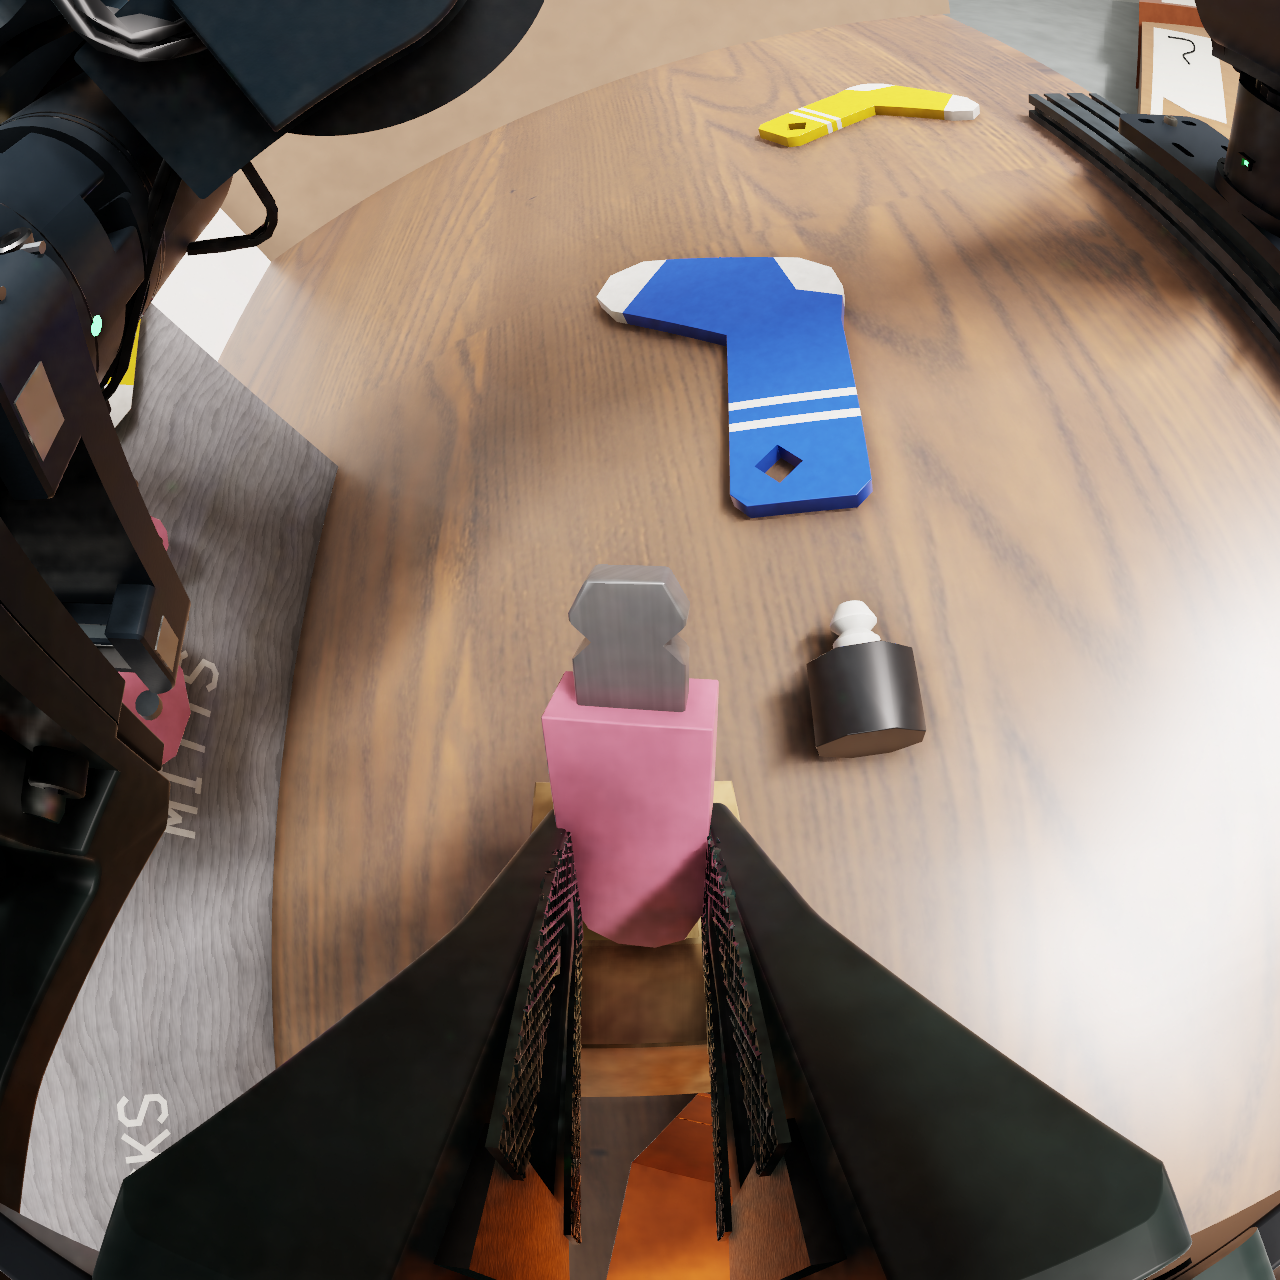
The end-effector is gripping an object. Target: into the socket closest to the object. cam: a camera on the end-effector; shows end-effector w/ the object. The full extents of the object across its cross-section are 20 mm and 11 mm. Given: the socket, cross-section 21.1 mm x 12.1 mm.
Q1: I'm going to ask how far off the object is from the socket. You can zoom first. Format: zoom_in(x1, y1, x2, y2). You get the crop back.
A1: zoom_in(360, 410, 1090, 1140)
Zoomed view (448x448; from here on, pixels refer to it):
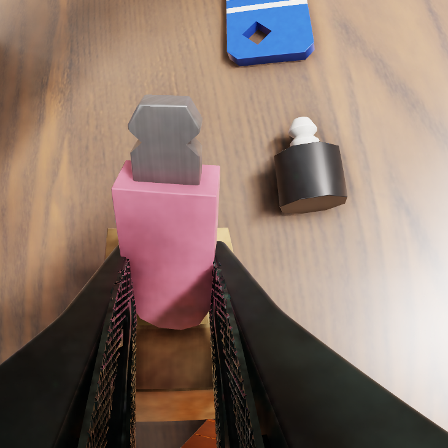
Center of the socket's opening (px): (170, 307)
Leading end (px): (173, 312)
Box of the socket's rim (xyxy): [133, 289, 208, 325]
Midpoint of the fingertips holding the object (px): (171, 261)
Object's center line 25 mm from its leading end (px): (170, 244)
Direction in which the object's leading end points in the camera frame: [0.03, 0.89, 0.46]
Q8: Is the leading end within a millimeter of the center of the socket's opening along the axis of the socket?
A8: No
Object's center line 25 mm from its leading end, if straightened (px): (177, 253)
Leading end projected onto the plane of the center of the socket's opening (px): (172, 328)
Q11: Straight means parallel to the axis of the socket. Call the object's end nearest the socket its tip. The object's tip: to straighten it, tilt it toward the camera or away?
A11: Away, by 6°.
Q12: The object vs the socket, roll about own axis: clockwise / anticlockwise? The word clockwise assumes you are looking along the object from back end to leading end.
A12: Clockwise
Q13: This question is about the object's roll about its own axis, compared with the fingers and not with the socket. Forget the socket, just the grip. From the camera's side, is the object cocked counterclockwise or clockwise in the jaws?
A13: clockwise
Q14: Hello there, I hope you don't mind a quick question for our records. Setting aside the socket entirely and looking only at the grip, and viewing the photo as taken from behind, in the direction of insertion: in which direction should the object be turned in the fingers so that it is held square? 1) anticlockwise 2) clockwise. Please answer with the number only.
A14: 1
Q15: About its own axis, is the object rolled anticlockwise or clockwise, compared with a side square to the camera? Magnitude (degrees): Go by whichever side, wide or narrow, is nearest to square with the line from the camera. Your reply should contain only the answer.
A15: Clockwise, 11°
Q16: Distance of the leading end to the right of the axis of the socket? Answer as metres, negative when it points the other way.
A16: 0.0009
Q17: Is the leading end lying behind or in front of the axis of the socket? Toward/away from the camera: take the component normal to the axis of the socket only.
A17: In front
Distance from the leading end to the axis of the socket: 0.0071 m
